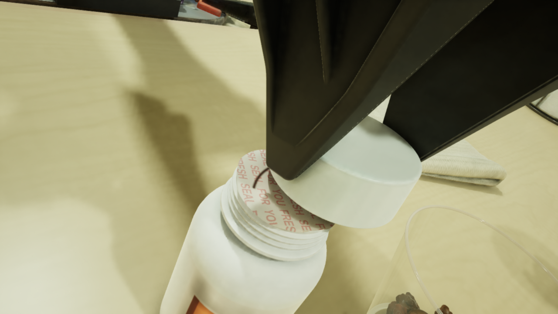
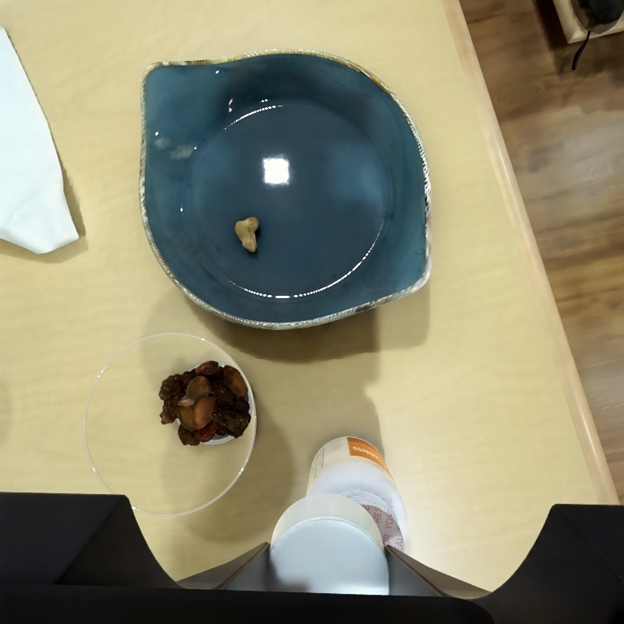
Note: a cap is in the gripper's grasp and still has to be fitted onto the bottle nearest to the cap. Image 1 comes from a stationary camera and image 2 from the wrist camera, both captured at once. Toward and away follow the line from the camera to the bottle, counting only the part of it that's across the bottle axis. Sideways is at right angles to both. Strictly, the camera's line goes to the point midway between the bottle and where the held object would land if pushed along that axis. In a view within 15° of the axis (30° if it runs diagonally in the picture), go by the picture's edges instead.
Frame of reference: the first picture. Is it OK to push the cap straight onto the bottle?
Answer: Not yet. Swing the cap's tail end 5 degrees right and 2 degrees towards the camera, pivoting on its leading end. Shift the cap 10 mm left and 8 mm towards the camera. Then slide it straight on.
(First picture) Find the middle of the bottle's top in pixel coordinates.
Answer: (291, 187)
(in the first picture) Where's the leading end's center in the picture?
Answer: (333, 178)
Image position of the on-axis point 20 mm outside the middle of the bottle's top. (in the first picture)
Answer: (318, 139)
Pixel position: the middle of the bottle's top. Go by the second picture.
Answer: (358, 548)
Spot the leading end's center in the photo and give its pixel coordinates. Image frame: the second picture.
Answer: (326, 548)
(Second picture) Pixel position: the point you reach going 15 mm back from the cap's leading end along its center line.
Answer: (327, 577)
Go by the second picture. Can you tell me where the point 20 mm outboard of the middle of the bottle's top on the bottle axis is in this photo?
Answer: (362, 580)
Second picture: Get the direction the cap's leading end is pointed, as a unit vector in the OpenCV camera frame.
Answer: [0.03, 0.02, 1.00]
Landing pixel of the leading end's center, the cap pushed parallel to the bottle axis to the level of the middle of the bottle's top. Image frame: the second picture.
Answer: (326, 541)
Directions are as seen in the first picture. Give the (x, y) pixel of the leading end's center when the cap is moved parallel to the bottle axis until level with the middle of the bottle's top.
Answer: (325, 190)
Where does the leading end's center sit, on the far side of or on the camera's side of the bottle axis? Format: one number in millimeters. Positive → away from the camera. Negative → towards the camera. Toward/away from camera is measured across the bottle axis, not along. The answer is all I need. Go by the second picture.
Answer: -3
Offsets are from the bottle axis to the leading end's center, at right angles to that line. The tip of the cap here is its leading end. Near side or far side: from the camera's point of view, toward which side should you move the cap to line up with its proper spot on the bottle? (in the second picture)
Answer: Far side
